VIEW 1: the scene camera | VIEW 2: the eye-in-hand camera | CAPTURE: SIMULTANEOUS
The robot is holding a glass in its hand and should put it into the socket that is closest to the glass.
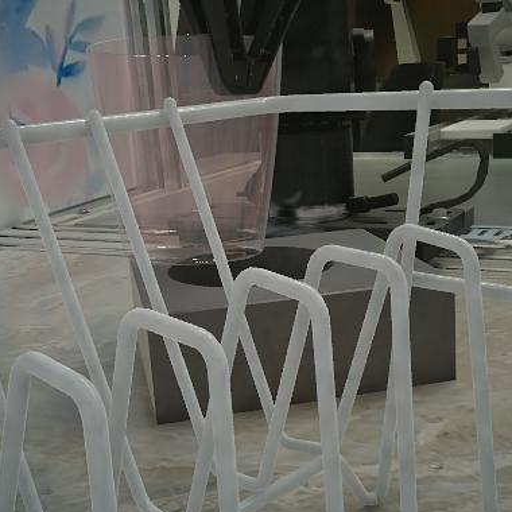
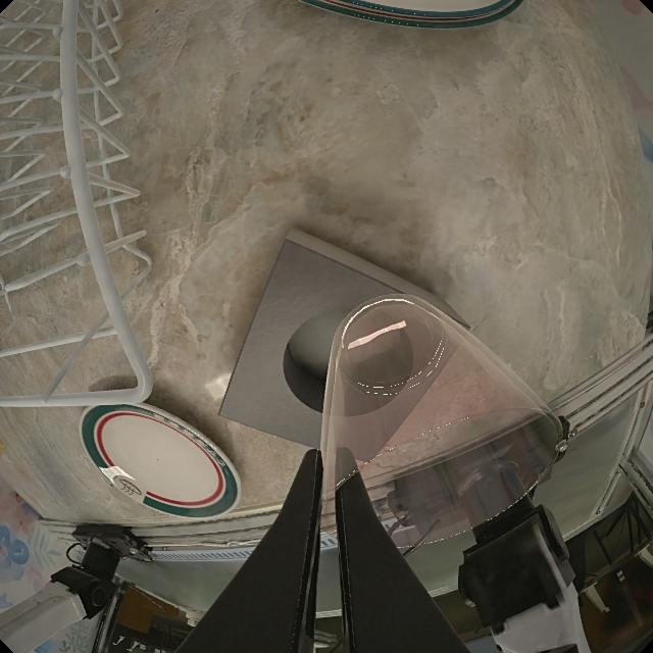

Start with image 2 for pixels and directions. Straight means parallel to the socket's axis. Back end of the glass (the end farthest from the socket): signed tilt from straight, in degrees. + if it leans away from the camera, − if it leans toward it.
5°

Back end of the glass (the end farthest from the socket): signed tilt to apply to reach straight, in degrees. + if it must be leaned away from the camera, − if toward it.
-5°

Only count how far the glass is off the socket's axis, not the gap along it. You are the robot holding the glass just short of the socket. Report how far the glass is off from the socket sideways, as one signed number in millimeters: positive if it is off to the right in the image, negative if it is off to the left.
+24.2 mm

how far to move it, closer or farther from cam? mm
farther, 9.1 mm

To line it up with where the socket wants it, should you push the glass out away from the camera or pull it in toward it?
Push out

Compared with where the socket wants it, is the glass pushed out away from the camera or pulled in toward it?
Pulled in
